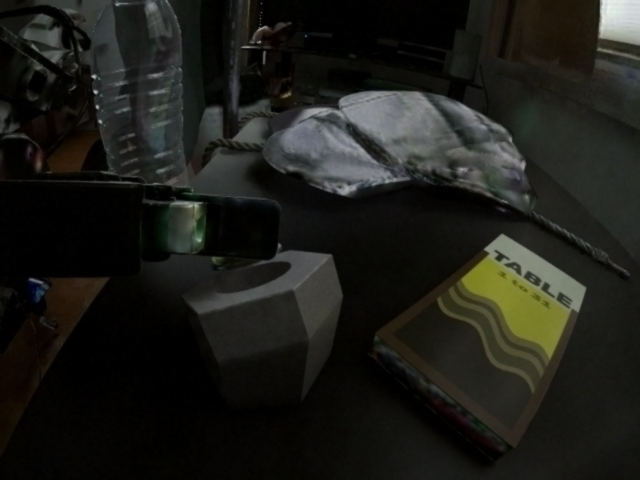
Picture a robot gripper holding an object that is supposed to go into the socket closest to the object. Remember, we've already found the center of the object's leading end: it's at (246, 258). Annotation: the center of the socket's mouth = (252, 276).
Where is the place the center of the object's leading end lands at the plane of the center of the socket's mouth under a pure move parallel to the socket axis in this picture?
(252, 274)
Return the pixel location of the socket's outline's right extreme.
(290, 263)
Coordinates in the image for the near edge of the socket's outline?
(256, 287)
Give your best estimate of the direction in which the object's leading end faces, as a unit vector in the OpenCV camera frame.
[0.23, 0.95, 0.20]
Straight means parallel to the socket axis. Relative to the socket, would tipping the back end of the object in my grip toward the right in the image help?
No
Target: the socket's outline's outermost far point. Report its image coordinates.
(249, 267)
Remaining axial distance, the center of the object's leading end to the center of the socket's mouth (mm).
7.4 mm
